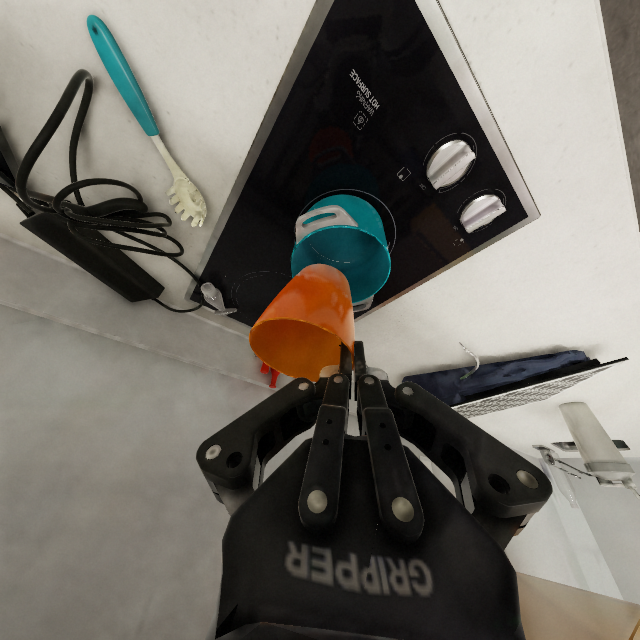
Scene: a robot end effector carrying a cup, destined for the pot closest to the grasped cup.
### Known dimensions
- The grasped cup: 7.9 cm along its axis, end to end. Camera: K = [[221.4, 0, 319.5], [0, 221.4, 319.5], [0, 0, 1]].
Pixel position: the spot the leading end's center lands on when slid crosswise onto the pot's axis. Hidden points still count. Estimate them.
(337, 301)

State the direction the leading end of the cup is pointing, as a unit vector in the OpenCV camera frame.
[0.22, -0.73, 0.65]

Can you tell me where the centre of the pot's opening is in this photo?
(339, 272)

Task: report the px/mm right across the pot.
0.9

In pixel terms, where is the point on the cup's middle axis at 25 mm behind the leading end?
(317, 304)

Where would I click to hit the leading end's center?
(323, 286)

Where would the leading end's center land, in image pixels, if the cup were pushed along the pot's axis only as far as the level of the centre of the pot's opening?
(326, 256)

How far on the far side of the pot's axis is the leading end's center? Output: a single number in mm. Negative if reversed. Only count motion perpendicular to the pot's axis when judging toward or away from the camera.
-20.6

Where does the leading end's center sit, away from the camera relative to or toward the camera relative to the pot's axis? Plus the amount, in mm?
toward, 20.6 mm

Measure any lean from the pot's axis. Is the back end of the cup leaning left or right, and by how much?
Left, 8°

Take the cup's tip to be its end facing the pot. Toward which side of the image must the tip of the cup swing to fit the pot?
Left

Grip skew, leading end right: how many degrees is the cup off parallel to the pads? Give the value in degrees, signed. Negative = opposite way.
8

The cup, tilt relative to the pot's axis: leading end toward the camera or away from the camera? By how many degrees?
away, 5°

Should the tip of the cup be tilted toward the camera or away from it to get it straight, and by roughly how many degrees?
Toward the camera, 5°

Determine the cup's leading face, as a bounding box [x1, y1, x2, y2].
[297, 263, 349, 305]

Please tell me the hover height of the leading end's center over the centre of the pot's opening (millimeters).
44.9 mm

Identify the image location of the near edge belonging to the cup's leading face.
(324, 263)
